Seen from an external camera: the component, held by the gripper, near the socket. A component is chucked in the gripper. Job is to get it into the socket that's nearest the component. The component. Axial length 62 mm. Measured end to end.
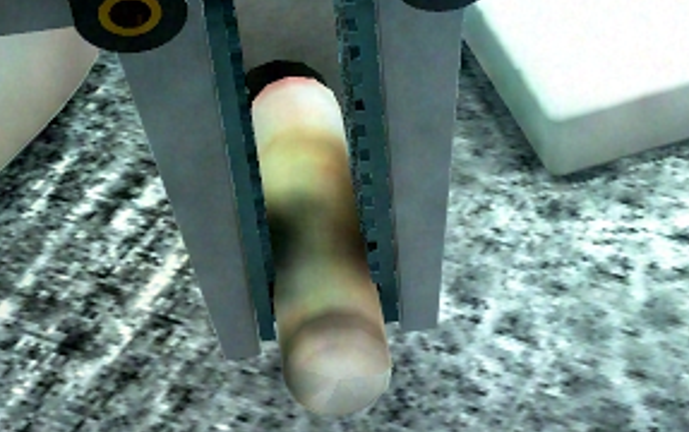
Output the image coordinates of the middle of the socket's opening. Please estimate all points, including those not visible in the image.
[281, 100]
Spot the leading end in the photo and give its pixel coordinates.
[294, 111]
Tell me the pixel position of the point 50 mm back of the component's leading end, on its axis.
[329, 319]
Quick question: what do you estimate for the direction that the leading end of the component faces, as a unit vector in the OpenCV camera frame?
[-0.18, -0.56, 0.81]
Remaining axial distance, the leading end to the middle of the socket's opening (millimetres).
4 mm
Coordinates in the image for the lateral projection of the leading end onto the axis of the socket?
[283, 117]
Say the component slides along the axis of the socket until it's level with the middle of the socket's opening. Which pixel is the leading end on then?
[291, 94]
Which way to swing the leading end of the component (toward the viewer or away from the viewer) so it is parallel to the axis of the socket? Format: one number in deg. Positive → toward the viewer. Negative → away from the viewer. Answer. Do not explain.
7
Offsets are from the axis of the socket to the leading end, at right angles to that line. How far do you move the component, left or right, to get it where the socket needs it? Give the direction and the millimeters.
2 mm left
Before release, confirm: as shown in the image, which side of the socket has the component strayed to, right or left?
Right
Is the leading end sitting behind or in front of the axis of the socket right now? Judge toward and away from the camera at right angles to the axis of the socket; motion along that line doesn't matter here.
in front
